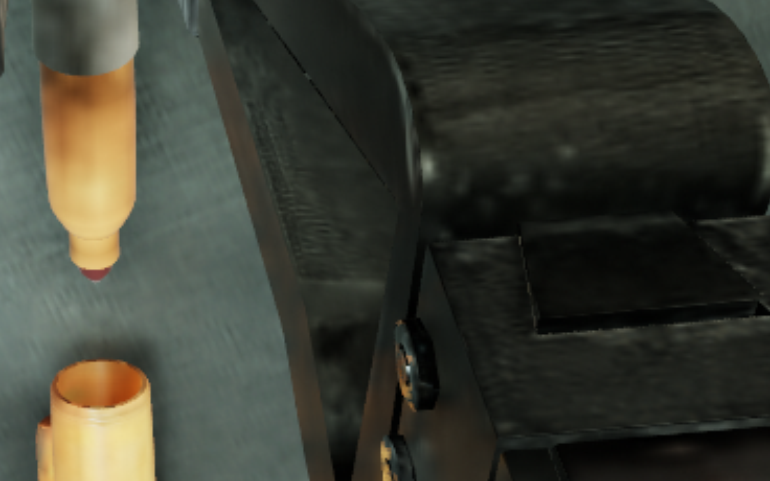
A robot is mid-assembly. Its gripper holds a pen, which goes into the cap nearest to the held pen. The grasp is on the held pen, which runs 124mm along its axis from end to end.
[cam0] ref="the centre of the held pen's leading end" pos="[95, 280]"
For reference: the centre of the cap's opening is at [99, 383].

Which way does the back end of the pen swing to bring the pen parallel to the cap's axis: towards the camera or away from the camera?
away

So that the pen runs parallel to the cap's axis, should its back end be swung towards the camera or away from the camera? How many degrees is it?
away, 18°

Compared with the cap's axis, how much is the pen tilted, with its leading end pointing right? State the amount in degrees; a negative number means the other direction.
0

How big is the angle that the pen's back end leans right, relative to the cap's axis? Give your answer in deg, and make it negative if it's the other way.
0
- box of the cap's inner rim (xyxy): [57, 361, 142, 406]
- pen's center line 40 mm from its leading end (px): [84, 23]
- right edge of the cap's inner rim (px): [142, 381]
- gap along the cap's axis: 14.5 mm
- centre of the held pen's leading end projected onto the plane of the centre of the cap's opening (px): [100, 384]
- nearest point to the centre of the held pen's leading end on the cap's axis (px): [94, 279]
